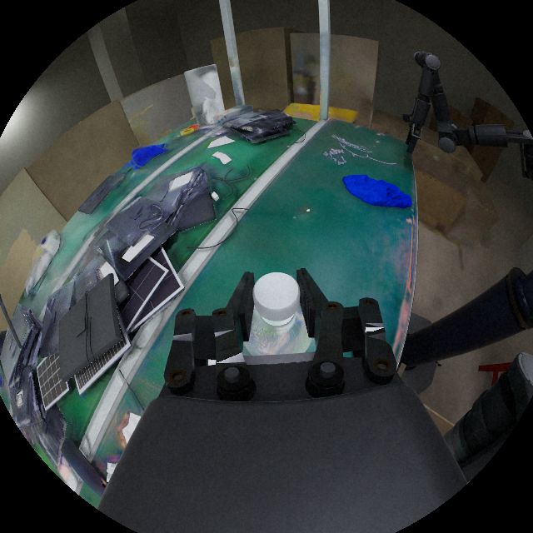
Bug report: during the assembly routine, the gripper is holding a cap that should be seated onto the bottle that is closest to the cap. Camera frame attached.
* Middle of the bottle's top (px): (277, 308)
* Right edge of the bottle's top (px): (294, 306)
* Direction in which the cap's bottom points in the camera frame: [0.07, 0.63, 0.77]

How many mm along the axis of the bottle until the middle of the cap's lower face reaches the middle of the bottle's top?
Unclear at this size: probably 3 to 22 mm. A closer look would help.
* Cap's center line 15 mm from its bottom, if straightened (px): (276, 293)
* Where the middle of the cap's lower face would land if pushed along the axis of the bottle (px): (277, 307)

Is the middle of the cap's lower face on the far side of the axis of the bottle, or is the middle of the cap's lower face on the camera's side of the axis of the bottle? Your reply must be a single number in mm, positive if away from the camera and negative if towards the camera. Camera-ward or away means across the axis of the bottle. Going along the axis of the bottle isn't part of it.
+2

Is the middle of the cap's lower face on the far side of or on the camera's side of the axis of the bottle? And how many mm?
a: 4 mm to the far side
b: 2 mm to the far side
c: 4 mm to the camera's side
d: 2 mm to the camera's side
b

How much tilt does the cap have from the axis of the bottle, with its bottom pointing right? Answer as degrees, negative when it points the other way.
-1

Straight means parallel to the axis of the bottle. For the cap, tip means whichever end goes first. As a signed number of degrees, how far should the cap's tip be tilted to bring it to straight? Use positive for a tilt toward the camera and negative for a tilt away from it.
-9°

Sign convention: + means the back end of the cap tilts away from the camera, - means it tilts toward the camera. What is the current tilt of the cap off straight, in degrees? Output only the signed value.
+9
